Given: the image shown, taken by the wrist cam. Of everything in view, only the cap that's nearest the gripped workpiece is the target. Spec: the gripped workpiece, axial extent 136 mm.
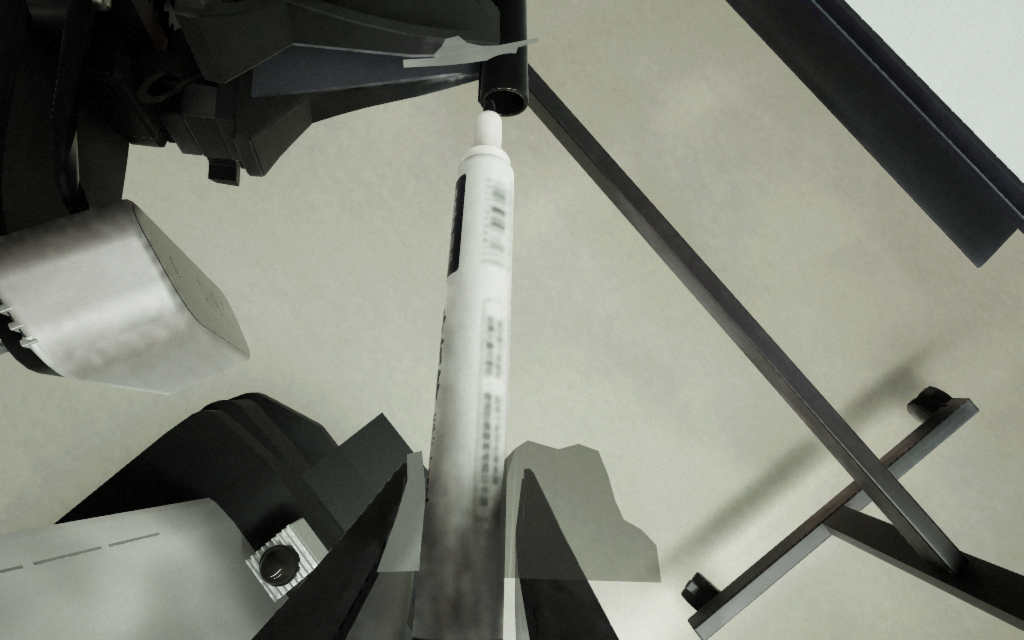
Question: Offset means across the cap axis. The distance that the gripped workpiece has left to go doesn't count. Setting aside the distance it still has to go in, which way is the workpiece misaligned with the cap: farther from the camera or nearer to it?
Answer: Nearer
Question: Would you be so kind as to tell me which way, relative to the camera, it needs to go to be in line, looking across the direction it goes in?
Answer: Away from the camera
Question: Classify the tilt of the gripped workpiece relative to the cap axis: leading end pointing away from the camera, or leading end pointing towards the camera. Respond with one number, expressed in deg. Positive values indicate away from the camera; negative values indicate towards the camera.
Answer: 15
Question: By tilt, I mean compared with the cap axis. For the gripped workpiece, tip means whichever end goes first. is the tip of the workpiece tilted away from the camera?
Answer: yes
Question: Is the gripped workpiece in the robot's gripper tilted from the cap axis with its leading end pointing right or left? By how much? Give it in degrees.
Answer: right, 1°
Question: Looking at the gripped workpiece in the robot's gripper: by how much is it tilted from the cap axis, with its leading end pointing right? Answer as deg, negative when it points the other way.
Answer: 1
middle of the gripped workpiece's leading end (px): x=490, y=101
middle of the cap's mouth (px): x=504, y=103
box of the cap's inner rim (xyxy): [484, 91, 523, 114]
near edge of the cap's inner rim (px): x=504, y=91
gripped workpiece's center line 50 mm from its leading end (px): x=481, y=248
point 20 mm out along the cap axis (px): x=502, y=166
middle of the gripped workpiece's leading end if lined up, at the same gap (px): x=503, y=110
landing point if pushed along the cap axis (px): x=490, y=93
